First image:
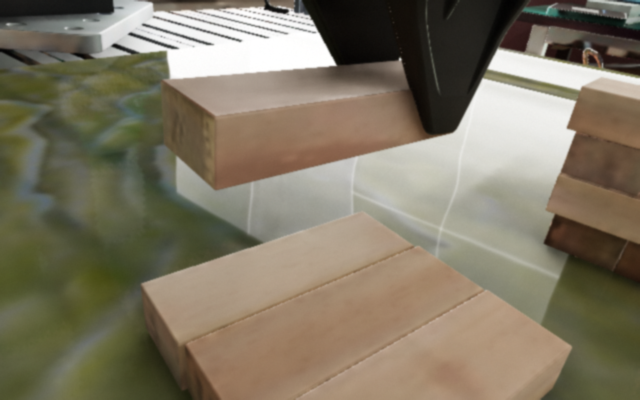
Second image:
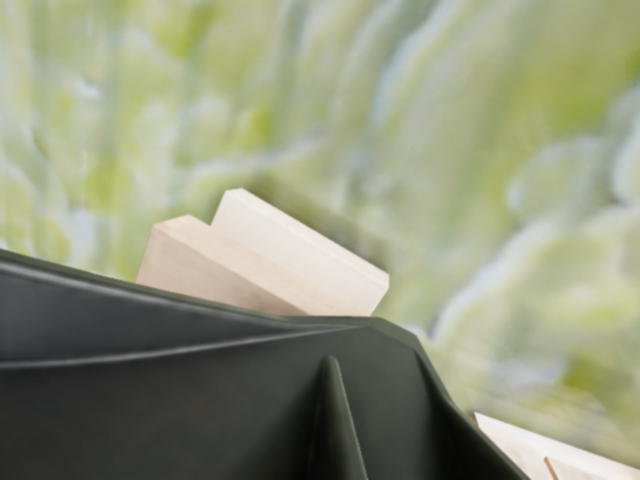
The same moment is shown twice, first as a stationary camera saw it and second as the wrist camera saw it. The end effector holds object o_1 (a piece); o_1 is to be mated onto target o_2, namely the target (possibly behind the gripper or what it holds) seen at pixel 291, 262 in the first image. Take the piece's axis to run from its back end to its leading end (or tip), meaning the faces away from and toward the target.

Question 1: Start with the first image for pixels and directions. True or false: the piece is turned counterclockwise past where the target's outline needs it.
True
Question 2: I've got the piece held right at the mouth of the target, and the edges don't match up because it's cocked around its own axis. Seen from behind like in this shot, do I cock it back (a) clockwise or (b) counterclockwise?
a
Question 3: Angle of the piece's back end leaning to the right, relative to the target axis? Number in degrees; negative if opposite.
1
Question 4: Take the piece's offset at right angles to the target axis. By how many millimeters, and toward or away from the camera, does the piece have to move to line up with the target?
6.7 mm toward the camera.
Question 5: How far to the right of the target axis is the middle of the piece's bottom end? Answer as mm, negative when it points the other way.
6.3
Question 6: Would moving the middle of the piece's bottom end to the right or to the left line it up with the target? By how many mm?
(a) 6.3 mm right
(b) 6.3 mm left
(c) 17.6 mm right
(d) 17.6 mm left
b
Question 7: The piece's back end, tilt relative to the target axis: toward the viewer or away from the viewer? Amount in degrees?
0°
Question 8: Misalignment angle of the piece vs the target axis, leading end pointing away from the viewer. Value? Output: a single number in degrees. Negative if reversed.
0
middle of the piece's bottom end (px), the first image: (326, 138)
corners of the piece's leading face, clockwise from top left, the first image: (163, 145), (392, 106), (454, 133), (214, 191)
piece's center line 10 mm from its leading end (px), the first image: (330, 100)
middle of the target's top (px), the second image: (291, 262)
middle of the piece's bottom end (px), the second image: (284, 310)
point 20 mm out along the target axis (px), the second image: (274, 280)
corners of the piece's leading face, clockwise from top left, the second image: (188, 213), (421, 344), (377, 404), (165, 280)
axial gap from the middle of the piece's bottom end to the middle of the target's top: 34.6 mm
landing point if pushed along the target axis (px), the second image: (312, 271)
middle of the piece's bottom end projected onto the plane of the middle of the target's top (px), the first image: (314, 250)
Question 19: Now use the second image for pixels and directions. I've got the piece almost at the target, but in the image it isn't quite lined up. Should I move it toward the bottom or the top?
top
